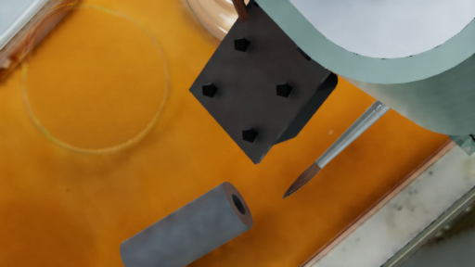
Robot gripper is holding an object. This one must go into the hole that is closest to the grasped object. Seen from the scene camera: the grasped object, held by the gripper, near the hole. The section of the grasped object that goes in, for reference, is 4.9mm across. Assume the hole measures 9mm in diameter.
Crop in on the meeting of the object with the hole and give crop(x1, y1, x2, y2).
crop(200, 97, 370, 267)
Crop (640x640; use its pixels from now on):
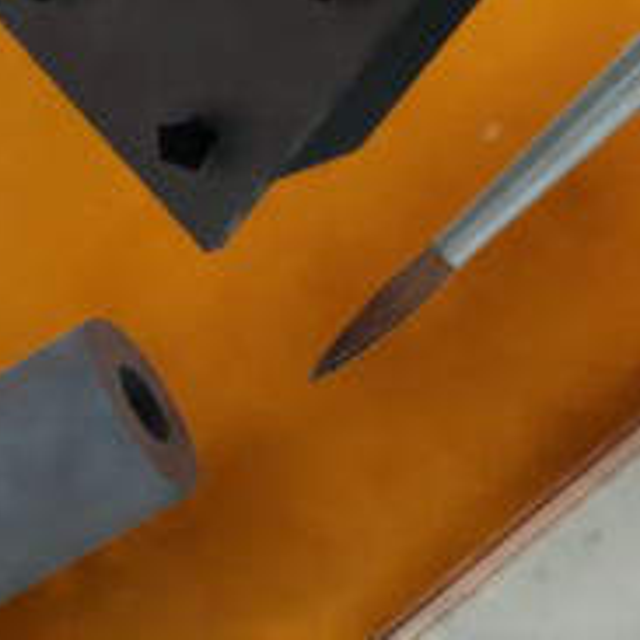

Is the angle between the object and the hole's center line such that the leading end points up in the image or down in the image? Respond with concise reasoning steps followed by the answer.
Leading end at [310, 380]
30 mm back along its center line: [530, 175]
If it were straight, that would be at [569, 231]
The difference has a component of 68.0 px up in the image
At about 10.27 px/mm, that's 68.0 / 10.27 = 6.6 mm
Its tail end leans asin(6.6 / 30) = 13° that way, so its leading end points down in the image
Final answer: Down

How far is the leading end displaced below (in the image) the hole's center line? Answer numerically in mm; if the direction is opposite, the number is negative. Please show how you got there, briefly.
Leading end at [310, 380], hole at [144, 404]
Gap along the axis ≈ 16.1 mm
Pushed straight in, it lands at [176, 458]
Its miss has a component of 62.8 px down in the image
Scale that way ≈ 9.97 px/mm
Offset = 62.8 / 9.97 = 6.3 mm
Final answer: +6.3
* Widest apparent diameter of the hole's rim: 89 px
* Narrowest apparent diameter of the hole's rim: 25 px
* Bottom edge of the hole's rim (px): [166, 442]
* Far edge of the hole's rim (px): [155, 398]
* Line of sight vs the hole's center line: 74°
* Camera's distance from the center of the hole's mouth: 35.7 cm
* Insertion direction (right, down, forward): [-0.83, 0.50, 0.25]
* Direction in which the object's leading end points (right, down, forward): [-0.71, 0.68, 0.17]
